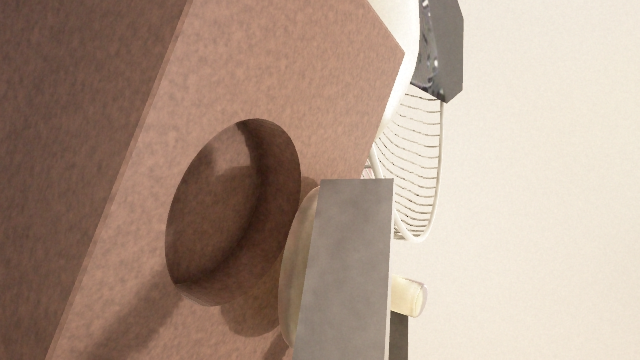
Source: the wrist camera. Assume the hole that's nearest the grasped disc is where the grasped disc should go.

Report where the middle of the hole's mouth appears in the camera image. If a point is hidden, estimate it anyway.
(242, 214)

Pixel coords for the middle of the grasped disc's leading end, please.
(310, 265)

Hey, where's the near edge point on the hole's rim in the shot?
(178, 184)

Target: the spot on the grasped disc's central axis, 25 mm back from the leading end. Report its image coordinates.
(411, 283)

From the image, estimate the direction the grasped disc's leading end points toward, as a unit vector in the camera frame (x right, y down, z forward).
[-0.94, -0.12, 0.32]

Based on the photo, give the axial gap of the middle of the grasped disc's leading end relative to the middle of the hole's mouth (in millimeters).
7 mm

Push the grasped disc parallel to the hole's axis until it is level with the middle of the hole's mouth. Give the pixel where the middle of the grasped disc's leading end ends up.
(287, 255)

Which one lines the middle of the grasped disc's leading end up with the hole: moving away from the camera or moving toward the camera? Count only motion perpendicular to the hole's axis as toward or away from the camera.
Toward

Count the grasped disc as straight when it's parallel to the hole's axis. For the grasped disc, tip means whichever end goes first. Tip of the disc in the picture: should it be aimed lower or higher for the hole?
higher

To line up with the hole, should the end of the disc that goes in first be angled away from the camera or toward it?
away

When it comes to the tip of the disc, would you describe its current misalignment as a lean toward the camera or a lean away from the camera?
Toward

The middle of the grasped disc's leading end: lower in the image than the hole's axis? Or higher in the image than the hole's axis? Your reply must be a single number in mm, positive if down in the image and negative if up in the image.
5

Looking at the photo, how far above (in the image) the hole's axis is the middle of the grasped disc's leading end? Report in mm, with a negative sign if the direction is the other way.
-5
